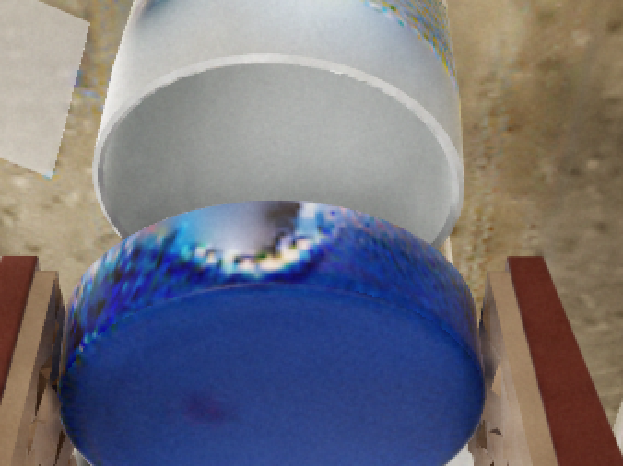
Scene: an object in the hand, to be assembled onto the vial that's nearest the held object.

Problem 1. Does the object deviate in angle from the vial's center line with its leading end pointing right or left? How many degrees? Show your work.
Leading end at [270, 334]
10 mm back along its center line: [272, 422]
If it were straight, that would be at [263, 422]
The difference has a component of 8.6 px right
At about 10.79 px/mm, that's 8.6 / 10.79 = 0.8 mm
Its tail end leans asin(0.8 / 10) = 5° that way, so its leading end points left
Answer: 5° left

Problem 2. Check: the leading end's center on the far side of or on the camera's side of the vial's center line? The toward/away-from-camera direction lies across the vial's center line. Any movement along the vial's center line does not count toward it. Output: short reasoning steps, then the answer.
Leading end at [270, 334], vial at [277, 193]
Gap along the axis ≈ 9.8 mm
Pushed straight on, it lands at [276, 256]
Its miss has a component of 62.6 px away from the camera
Scale that way ≈ 6.44 px/mm
Offset = 62.6 / 6.44 = 9.7 mm
Answer: Far side

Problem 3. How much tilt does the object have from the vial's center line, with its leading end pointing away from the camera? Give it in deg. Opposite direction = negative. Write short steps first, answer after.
Leading end at [270, 334]
10 mm back along its center line: [272, 422]
If it were straight, that would be at [263, 422]
The difference has a component of 0.8 px towards the camera
At about 5.83 px/mm, that's 0.8 / 5.83 = 0.1 mm
Its tail end leans asin(0.1 / 10) = 1° that way, so its leading end points away from the camera
Answer: 1
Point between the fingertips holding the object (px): [272, 358]
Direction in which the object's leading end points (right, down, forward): [-0.02, -0.71, 0.70]
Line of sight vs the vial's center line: 49°
